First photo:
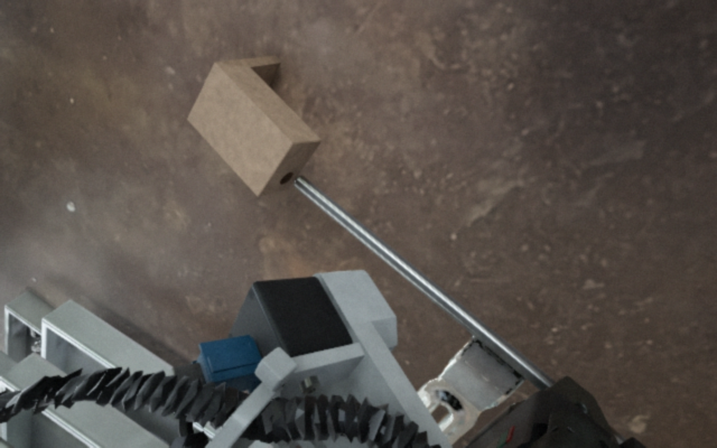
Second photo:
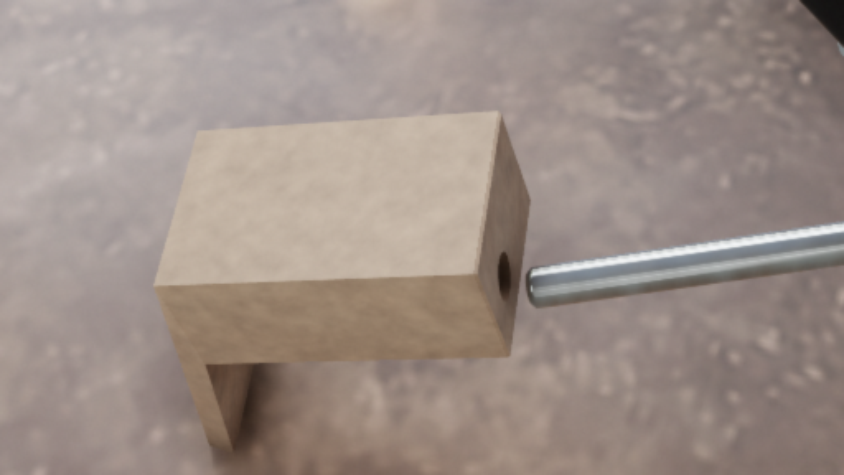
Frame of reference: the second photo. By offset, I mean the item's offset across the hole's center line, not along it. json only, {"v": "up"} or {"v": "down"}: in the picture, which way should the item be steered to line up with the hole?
{"v": "up"}

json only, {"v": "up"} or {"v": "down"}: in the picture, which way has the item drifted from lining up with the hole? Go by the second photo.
{"v": "down"}

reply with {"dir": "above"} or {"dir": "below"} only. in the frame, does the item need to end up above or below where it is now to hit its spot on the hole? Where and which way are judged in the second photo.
{"dir": "above"}

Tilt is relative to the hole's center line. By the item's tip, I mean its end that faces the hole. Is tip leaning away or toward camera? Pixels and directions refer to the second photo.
toward

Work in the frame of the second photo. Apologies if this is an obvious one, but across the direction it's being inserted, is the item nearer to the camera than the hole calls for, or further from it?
further

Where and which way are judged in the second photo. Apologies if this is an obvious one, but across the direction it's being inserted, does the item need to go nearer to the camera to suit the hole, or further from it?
nearer

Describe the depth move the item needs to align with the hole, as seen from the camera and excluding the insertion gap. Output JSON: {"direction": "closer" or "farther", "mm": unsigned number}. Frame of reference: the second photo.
{"direction": "closer", "mm": 4.7}

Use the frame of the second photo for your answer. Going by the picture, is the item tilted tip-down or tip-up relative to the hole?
tip-down
